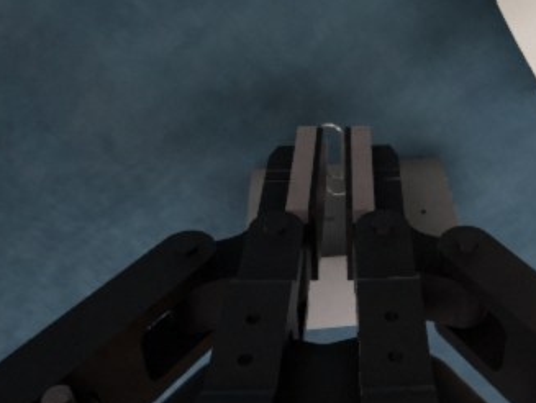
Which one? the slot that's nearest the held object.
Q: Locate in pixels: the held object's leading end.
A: [336, 194]
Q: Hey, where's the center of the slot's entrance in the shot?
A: [320, 219]
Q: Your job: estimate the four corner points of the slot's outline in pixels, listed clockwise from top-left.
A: [305, 218], [335, 216], [335, 220], [305, 223]
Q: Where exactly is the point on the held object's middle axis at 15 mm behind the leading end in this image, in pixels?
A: [334, 159]
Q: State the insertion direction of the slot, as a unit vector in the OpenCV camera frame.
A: [-0.01, 0.83, 0.56]
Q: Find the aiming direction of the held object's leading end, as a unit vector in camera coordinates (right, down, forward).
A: [-0.03, 0.71, 0.71]
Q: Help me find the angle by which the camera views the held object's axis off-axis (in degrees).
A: 40
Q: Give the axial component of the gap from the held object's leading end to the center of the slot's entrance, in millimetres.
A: 9.7
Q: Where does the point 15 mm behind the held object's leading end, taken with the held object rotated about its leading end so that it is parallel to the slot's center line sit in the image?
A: [334, 152]
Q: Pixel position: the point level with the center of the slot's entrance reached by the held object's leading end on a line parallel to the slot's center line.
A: [337, 219]
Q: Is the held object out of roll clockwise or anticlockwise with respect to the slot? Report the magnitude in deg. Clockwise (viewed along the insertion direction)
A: 20° clockwise
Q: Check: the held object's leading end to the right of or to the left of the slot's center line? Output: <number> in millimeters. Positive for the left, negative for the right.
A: -5.0
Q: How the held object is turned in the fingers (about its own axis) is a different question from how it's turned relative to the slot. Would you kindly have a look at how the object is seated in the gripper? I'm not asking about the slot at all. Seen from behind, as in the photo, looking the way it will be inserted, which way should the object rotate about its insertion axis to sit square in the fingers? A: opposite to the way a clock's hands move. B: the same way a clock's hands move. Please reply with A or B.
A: A
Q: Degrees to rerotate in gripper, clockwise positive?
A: -16°
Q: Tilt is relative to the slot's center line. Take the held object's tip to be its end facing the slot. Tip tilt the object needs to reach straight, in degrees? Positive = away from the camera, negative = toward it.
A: -11°
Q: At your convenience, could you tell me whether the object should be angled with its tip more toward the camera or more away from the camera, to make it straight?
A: Toward
